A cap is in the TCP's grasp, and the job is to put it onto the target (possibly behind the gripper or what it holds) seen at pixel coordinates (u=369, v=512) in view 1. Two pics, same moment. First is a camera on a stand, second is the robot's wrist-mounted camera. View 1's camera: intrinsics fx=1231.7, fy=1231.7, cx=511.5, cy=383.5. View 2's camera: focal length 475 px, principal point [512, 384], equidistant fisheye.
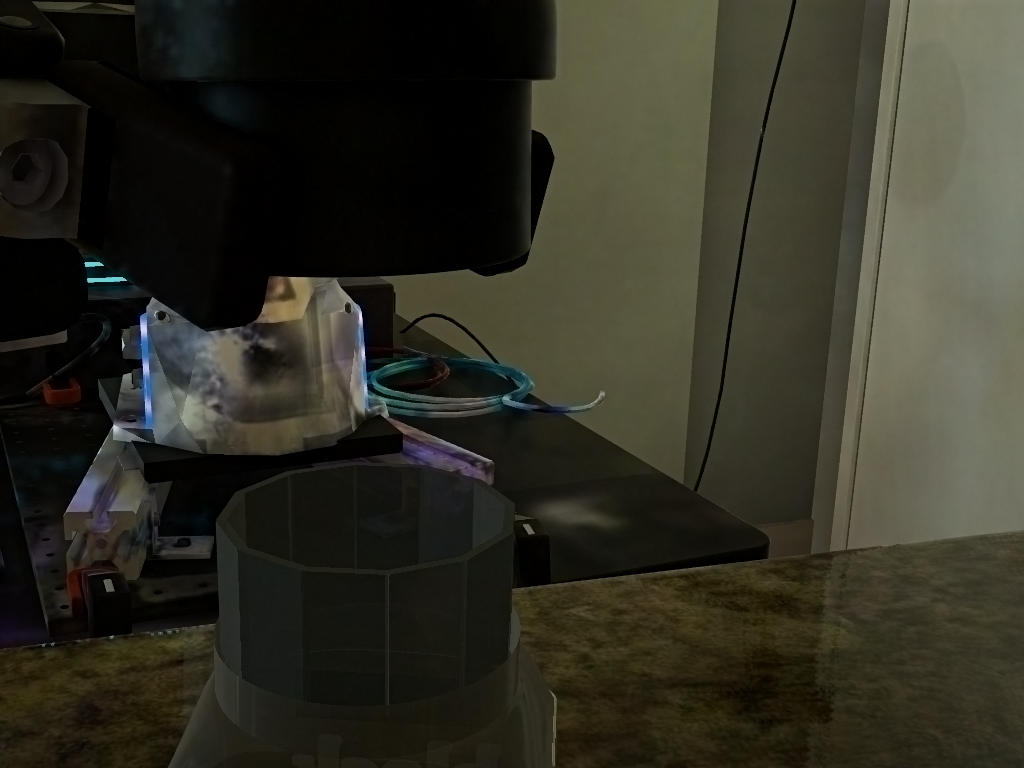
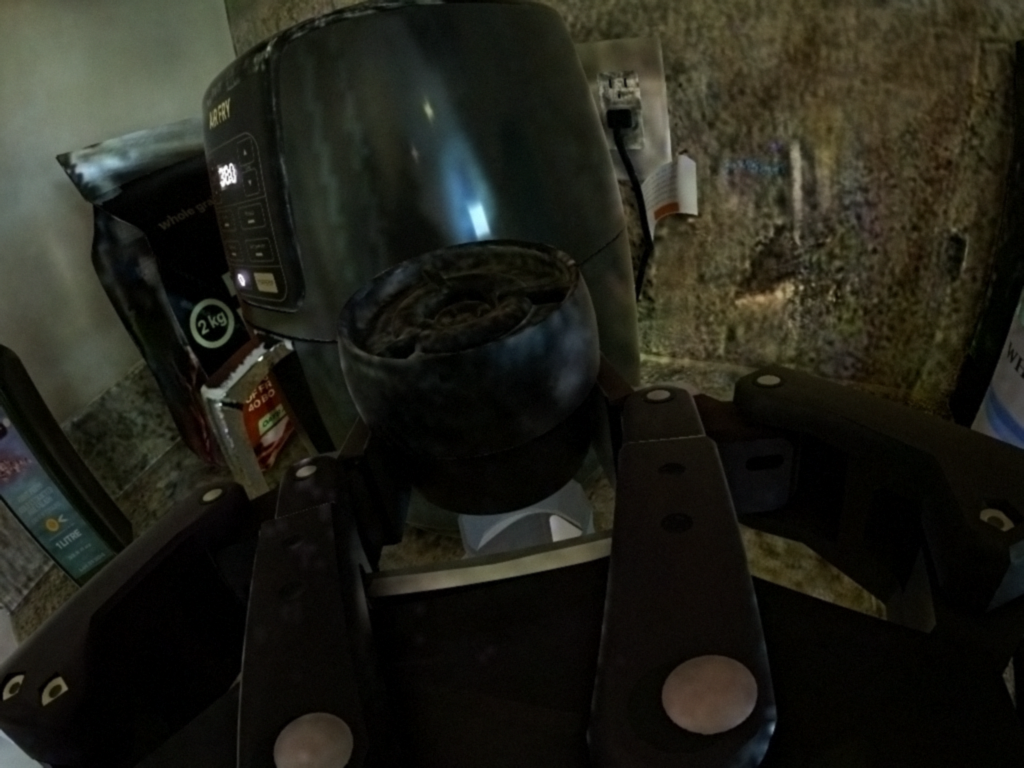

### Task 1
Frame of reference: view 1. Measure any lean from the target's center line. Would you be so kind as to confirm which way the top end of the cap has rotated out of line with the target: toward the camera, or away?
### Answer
Away

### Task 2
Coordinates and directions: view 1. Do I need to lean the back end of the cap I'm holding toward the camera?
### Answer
Yes.

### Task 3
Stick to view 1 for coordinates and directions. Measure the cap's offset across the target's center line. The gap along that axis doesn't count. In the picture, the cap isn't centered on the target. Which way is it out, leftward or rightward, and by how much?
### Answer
Leftward, 1.6 mm

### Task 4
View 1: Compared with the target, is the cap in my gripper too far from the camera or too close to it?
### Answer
It's too far from the camera.

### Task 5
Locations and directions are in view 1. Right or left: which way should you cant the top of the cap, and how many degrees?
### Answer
Right, 2 degrees

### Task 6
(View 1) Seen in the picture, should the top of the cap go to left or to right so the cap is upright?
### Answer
right

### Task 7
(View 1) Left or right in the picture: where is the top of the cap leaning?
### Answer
Left
